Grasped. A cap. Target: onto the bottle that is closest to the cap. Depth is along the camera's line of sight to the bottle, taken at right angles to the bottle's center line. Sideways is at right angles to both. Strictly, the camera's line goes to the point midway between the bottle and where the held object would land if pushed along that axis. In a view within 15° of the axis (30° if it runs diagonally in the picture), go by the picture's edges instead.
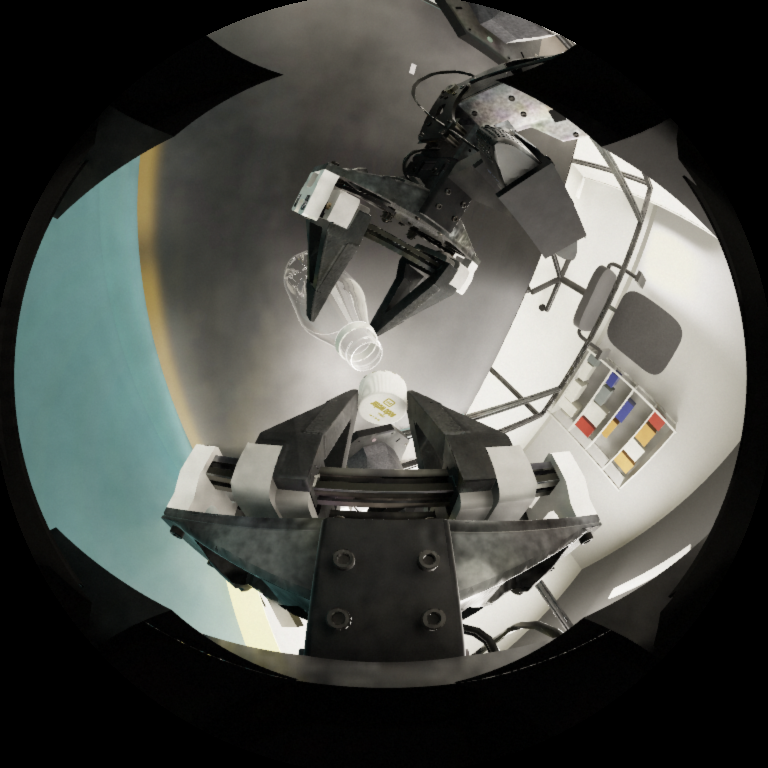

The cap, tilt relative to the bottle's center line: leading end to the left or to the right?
Right

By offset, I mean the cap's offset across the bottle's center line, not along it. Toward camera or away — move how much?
7.1 mm toward the camera.

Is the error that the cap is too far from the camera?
Yes

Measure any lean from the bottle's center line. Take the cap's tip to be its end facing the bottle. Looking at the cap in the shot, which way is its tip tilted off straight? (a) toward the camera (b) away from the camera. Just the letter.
b

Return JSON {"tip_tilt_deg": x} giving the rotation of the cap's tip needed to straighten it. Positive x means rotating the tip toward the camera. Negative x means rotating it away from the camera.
{"tip_tilt_deg": 12.1}

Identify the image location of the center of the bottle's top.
(367, 357)

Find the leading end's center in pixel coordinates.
(382, 388)

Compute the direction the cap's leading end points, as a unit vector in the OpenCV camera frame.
[0.00, -0.68, 0.73]

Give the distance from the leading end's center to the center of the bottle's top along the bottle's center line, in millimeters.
24.8

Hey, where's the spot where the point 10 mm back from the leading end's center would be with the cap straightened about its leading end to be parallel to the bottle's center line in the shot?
(389, 398)

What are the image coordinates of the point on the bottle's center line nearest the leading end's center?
(382, 379)

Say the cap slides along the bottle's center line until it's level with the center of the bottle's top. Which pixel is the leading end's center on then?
(367, 365)
